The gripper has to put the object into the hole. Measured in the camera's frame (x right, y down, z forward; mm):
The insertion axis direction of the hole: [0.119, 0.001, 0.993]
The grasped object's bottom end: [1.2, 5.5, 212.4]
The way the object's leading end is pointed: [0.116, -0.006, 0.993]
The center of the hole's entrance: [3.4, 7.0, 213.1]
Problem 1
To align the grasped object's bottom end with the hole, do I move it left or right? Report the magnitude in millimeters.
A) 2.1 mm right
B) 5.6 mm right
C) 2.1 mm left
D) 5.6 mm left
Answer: A

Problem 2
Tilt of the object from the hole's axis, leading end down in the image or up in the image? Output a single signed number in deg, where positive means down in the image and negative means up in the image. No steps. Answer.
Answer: 0

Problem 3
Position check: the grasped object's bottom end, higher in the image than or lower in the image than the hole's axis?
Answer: Higher
